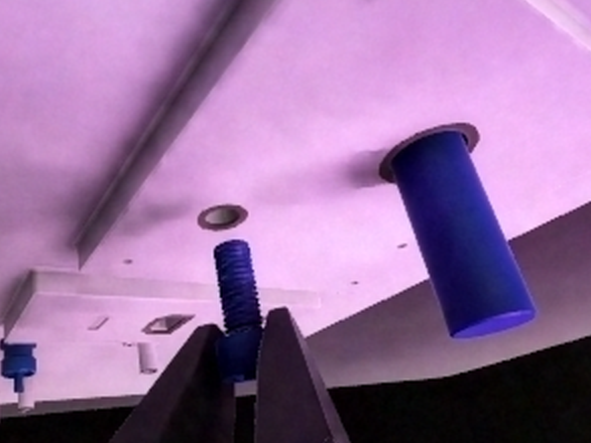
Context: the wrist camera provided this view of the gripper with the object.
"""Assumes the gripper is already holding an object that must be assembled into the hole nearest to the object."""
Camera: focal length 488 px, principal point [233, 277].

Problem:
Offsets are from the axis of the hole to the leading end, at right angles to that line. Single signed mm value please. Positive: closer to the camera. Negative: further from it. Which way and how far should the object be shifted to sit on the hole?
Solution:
-9
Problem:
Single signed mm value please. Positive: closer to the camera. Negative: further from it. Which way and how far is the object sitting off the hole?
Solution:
9
